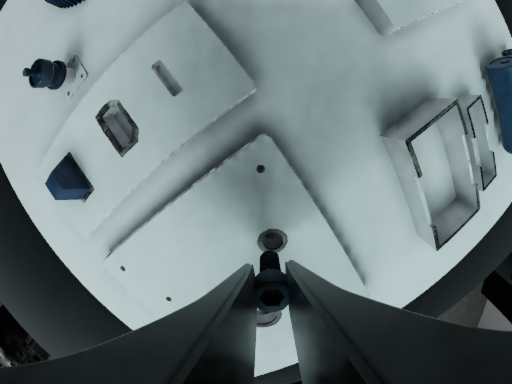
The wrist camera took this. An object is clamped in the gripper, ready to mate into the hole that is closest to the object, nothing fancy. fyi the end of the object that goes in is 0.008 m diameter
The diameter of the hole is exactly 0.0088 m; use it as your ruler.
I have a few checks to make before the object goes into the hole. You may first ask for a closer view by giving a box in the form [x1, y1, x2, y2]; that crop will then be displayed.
[210, 220, 340, 350]
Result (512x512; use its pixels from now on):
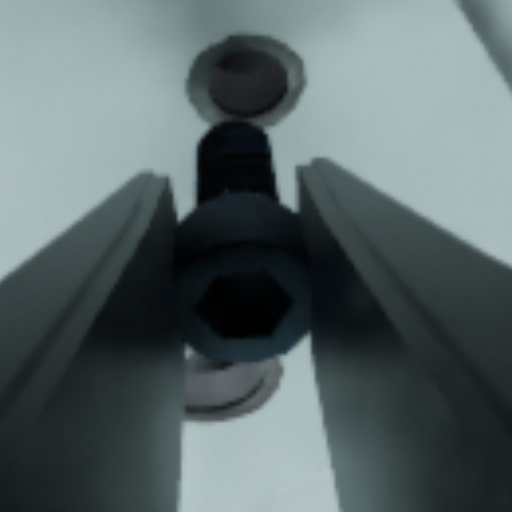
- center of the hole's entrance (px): (248, 84)
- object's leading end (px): (233, 151)
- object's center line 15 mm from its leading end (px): (238, 222)
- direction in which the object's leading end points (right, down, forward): [0.03, -0.16, 0.99]
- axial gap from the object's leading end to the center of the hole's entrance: 6 mm
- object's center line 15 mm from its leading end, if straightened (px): (244, 242)
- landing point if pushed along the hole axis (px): (230, 121)
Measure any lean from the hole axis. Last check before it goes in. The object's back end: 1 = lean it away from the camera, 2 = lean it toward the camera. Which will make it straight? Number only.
1
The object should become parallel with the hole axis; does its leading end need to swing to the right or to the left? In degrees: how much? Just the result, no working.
1.2 degrees left
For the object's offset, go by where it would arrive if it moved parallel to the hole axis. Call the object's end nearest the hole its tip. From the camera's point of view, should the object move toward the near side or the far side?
Toward the near side.
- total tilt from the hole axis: 9.1 degrees
